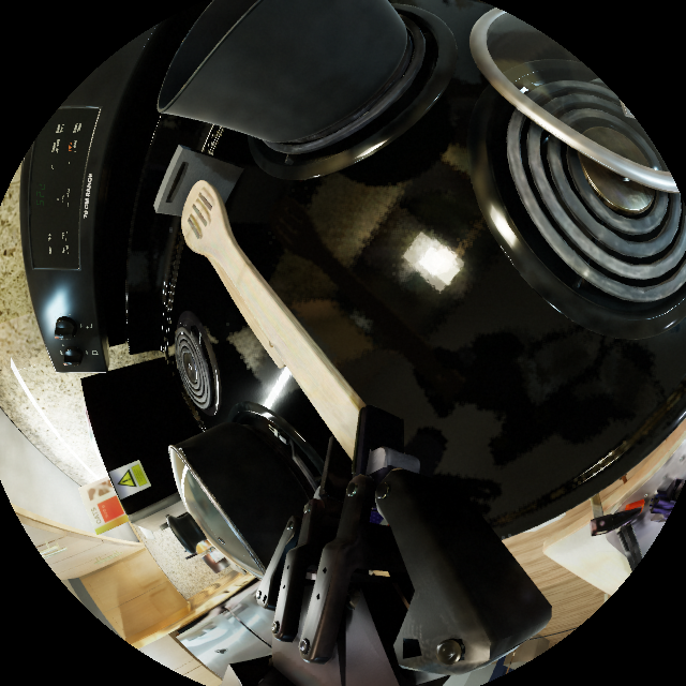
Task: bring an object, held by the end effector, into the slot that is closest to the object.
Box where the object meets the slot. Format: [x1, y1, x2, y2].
[70, 120, 260, 310]
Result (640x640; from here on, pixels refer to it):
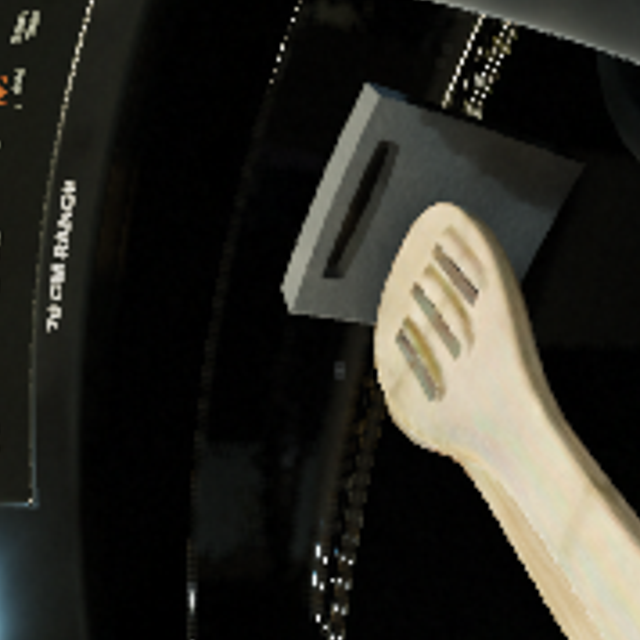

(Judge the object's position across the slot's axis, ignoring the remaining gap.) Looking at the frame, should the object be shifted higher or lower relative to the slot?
Higher

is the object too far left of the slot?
no

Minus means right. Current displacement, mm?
-3.6 mm

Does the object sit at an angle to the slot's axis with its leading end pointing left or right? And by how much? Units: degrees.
1° right
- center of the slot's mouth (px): (361, 212)
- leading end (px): (402, 260)
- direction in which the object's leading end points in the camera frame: [-0.62, -0.73, 0.28]

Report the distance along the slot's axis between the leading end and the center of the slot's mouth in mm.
Hard to tell at this size: about 0 to 24 mm. A closer look would help.
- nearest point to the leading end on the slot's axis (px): (370, 225)
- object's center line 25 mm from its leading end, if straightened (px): (422, 291)
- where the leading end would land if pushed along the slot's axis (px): (393, 245)
